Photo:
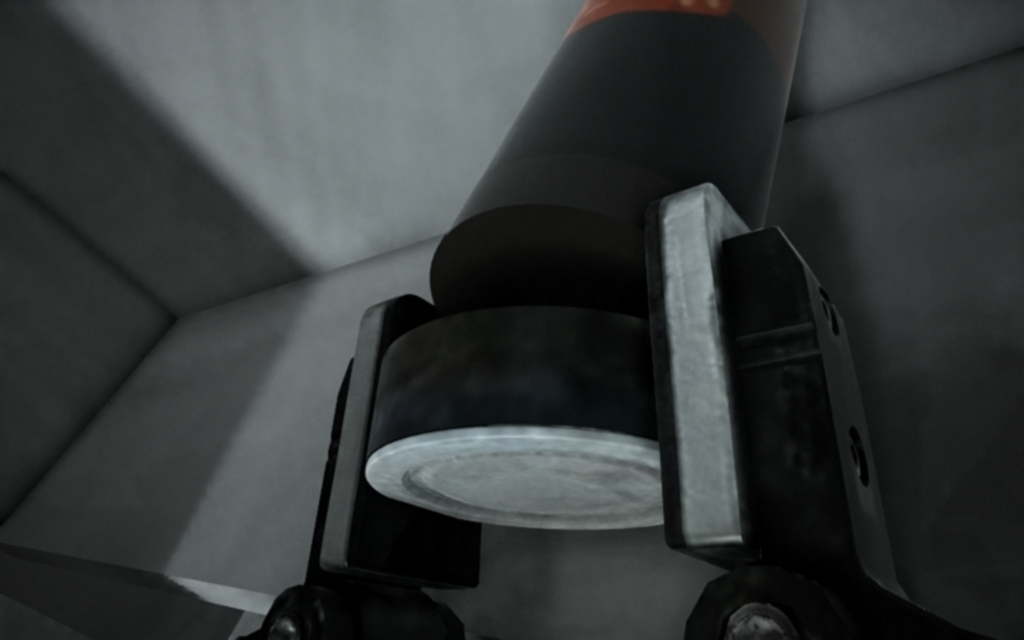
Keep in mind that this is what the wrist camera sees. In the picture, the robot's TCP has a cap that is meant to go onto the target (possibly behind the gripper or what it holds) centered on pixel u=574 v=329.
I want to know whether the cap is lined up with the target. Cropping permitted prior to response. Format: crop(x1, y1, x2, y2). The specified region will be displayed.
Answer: crop(290, 30, 820, 560)
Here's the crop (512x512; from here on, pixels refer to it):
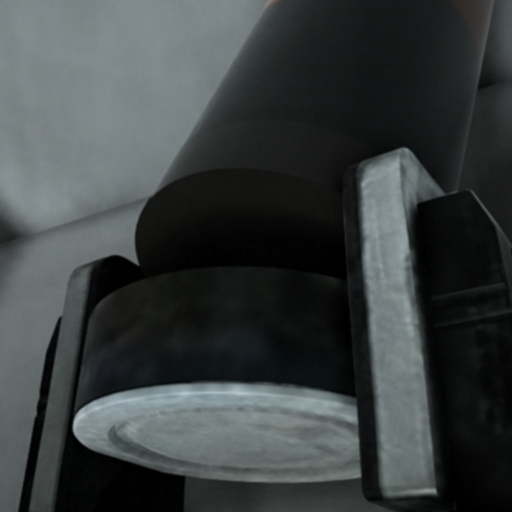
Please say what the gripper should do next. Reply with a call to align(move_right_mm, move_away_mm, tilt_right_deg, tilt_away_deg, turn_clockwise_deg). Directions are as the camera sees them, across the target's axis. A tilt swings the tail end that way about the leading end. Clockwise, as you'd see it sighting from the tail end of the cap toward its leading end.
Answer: align(0.3, -1.0, -18, -9, 0)
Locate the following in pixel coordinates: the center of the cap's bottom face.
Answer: x=250, y=344
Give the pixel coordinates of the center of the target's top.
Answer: x=274, y=288
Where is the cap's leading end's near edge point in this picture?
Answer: x=289, y=269
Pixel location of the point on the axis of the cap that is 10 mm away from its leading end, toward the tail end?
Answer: x=247, y=423
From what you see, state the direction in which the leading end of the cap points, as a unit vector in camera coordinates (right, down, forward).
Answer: [0.06, -0.89, 0.46]
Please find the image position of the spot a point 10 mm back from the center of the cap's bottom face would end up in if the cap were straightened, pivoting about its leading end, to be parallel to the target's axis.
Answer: x=224, y=412
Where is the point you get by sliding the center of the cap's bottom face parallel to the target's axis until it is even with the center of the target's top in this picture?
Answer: x=271, y=292
